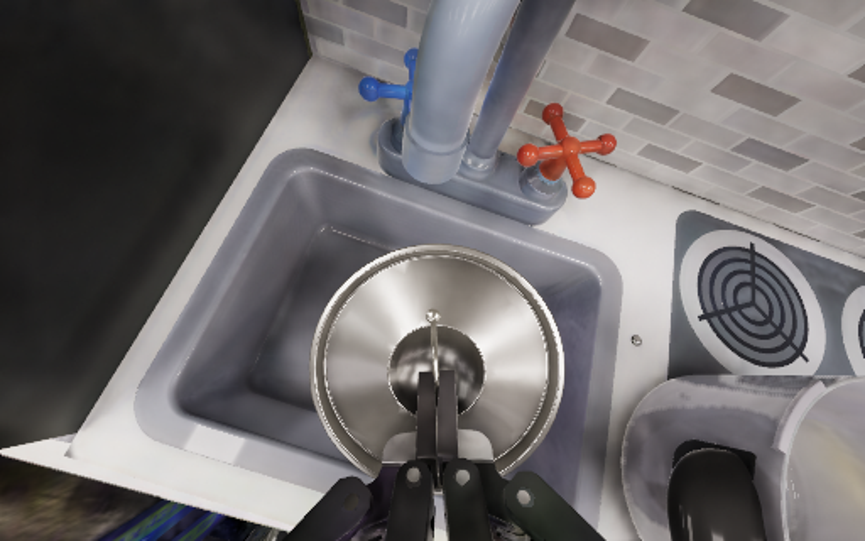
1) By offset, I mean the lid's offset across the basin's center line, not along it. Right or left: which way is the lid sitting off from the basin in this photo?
right
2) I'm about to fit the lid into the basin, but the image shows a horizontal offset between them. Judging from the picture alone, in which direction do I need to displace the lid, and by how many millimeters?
Left, 6.7 mm.
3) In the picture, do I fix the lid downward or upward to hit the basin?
Fix it upward in the picture.
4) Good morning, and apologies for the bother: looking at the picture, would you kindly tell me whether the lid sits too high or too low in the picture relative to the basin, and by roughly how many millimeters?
Too low, by 22.0 mm
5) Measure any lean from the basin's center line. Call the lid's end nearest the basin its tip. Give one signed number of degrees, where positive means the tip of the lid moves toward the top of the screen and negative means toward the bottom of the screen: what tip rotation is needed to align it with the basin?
-20
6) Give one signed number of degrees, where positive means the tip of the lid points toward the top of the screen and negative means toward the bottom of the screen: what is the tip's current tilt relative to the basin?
20
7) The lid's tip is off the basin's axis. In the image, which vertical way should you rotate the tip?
Down
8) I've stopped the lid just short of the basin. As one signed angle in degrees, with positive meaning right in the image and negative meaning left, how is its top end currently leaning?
-8°
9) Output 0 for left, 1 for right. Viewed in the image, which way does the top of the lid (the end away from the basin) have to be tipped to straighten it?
1
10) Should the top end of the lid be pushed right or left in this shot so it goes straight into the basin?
Right.
